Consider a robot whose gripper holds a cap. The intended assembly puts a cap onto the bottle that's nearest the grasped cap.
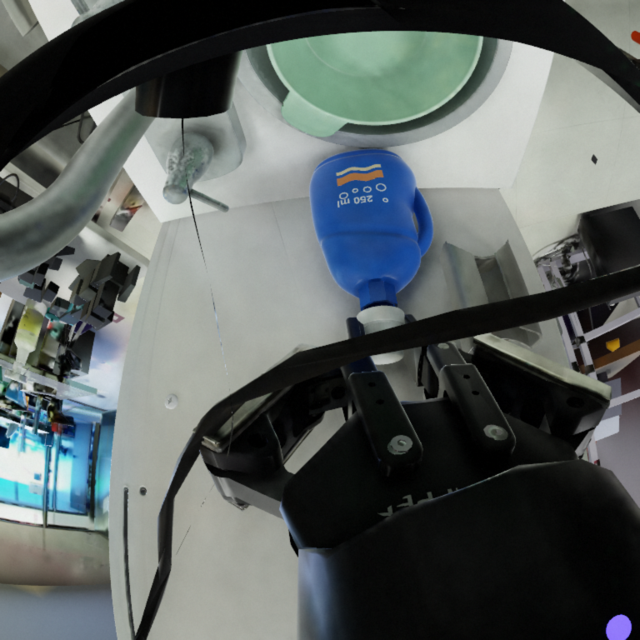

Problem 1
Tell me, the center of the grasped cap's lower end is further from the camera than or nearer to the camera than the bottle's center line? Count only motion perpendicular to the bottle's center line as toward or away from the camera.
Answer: Further
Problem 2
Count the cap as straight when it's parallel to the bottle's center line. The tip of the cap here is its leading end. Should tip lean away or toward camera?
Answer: away
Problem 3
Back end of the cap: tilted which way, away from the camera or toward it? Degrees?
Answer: Away from the camera, 3°
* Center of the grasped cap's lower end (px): (380, 315)
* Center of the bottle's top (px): (379, 309)
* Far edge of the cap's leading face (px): (381, 325)
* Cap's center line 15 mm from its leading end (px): (383, 343)
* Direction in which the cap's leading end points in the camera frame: [-0.03, -0.91, 0.41]
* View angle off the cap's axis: 66°
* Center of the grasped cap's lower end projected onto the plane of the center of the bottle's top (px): (379, 313)
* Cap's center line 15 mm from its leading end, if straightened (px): (383, 342)
